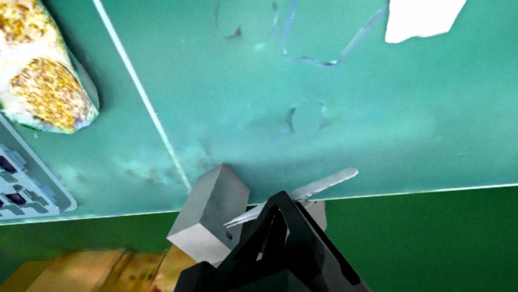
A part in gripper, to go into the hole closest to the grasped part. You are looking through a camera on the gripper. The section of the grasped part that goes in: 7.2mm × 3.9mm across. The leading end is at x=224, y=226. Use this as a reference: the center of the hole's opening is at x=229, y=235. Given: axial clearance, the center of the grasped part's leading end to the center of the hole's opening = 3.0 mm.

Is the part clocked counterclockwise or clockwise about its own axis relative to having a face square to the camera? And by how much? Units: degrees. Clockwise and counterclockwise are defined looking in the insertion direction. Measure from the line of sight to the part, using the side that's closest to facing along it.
Can't tell exactly from this view: probably between 37 degrees clockwise and 6 degrees counterclockwise. A closer look or another angle would help.

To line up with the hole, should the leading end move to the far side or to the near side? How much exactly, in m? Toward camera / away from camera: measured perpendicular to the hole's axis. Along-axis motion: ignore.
far side, 0.0052 m

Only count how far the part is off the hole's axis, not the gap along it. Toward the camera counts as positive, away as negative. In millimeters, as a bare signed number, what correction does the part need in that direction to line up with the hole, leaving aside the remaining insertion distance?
-5.2

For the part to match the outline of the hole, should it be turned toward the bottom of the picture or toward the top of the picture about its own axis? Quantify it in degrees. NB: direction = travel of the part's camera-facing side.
Hard to tell from this view: probably between 51 degrees up and 8 degrees up. I'd look again from closer, or from another side.

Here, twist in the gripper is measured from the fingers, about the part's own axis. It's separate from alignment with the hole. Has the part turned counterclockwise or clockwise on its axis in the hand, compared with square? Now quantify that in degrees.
Hard to tell from this view: probably between 11 degrees counterclockwise and 55 degrees counterclockwise. A closer look or another angle would help.

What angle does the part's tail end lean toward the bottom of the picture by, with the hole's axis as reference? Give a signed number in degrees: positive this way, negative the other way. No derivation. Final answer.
-1

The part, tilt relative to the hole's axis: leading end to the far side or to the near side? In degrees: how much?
near side, 1 degree

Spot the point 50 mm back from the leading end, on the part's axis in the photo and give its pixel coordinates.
x=274, y=204

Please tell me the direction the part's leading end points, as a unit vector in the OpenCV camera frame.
[-0.81, 0.46, 0.37]

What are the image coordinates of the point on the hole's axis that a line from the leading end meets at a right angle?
x=231, y=234

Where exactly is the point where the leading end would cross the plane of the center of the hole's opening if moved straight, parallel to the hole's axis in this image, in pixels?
x=222, y=227
